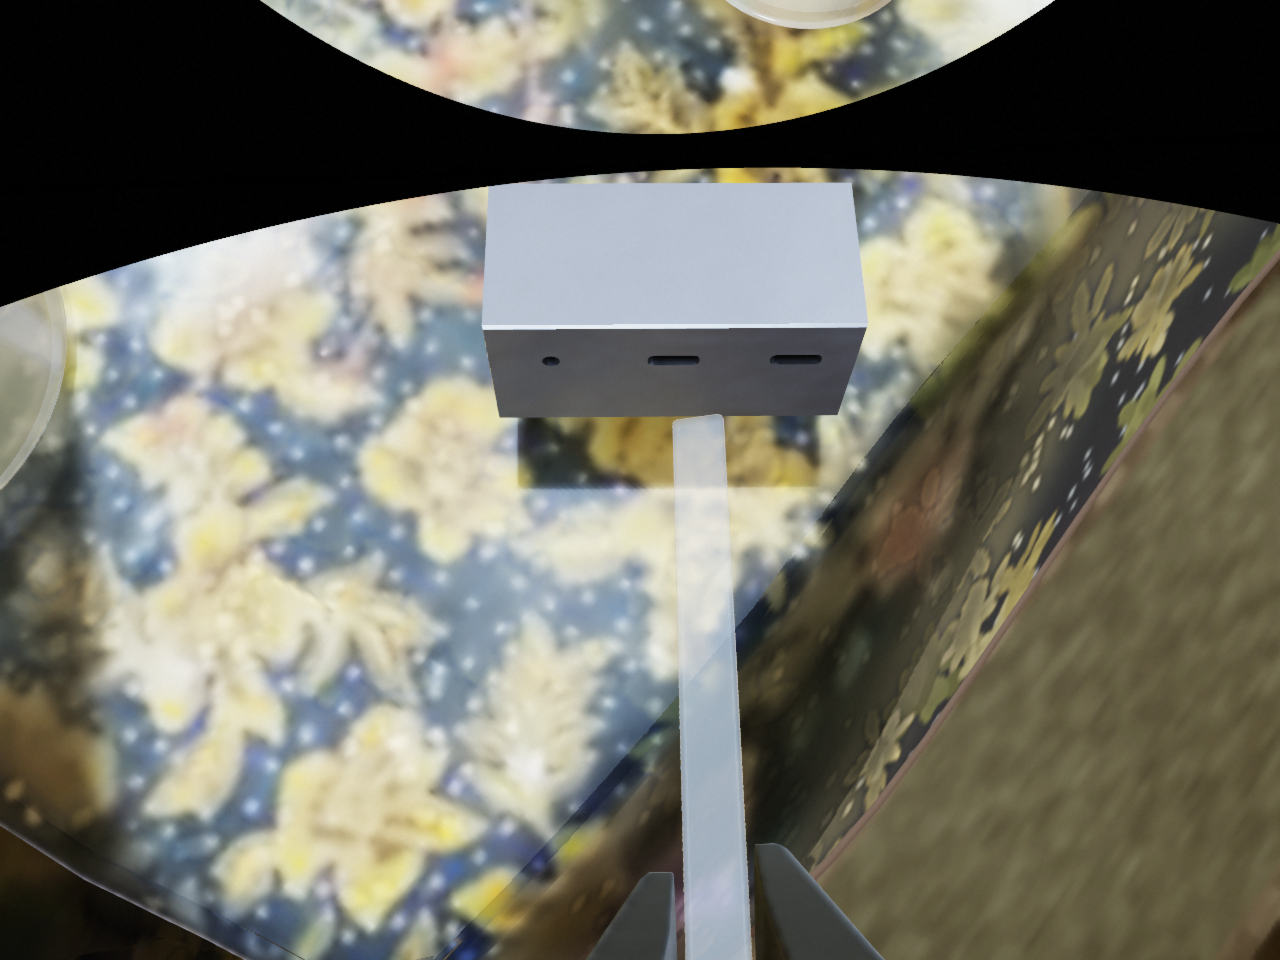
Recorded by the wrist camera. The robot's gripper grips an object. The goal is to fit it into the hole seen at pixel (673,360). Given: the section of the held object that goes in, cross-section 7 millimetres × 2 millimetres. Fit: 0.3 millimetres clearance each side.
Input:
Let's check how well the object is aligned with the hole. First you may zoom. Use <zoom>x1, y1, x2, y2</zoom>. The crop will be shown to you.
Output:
<zoom>500, 140, 1010, 650</zoom>
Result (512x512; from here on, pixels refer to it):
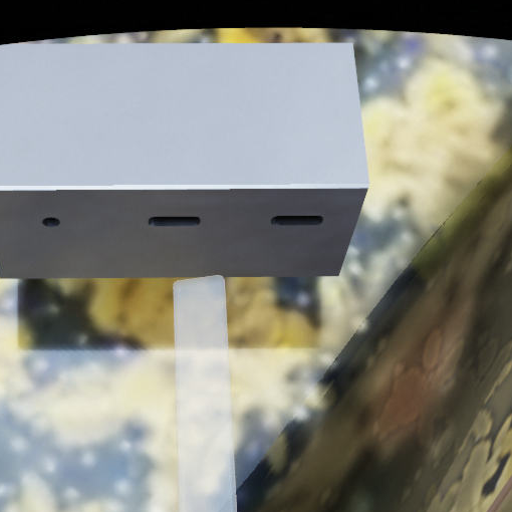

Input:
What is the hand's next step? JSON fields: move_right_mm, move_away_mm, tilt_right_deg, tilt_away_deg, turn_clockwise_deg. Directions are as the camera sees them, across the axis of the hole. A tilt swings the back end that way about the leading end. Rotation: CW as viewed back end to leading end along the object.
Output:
{"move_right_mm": -3.1, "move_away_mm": 8.1, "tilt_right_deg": 0, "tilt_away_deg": 6, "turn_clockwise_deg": 14}

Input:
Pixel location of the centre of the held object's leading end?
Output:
(198, 279)

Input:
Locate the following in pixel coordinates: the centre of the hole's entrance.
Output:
(174, 221)

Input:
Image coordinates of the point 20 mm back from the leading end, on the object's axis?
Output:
(204, 409)

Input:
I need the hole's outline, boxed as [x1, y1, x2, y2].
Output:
[148, 216, 200, 226]

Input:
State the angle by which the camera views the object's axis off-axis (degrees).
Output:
55

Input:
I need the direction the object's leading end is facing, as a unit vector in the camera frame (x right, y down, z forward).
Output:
[-0.01, -0.85, 0.53]

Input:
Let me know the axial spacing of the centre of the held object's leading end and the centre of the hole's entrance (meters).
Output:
0.0143

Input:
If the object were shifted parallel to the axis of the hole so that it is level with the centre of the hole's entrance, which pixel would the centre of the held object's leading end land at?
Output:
(194, 190)
